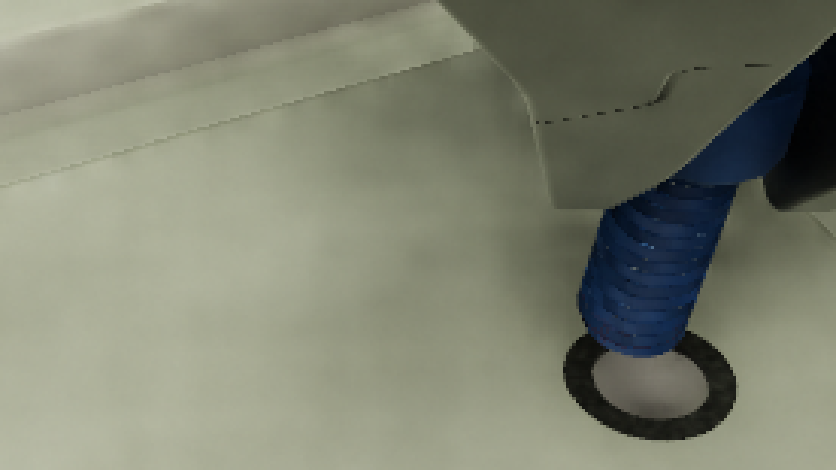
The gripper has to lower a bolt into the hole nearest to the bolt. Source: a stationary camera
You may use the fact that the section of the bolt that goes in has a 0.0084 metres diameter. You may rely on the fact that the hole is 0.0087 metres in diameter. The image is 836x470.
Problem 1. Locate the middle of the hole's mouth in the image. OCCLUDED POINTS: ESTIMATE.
[651, 378]
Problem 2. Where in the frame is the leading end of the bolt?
[630, 315]
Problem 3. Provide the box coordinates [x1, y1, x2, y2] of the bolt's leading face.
[574, 272, 686, 358]
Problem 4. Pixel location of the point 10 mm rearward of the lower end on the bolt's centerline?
[659, 224]
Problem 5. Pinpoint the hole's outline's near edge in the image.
[642, 418]
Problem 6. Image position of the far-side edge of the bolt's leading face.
[640, 274]
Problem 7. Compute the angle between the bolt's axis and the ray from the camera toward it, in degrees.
42°
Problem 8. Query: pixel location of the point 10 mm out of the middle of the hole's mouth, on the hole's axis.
[673, 279]
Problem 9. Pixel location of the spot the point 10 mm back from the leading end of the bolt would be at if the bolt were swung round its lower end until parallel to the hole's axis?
[653, 212]
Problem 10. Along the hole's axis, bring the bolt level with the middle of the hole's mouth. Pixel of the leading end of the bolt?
[619, 369]
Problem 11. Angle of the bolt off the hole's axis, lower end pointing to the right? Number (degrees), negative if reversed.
-4
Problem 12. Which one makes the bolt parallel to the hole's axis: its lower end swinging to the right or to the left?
right
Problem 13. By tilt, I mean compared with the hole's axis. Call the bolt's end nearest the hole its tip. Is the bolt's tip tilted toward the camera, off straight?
No.
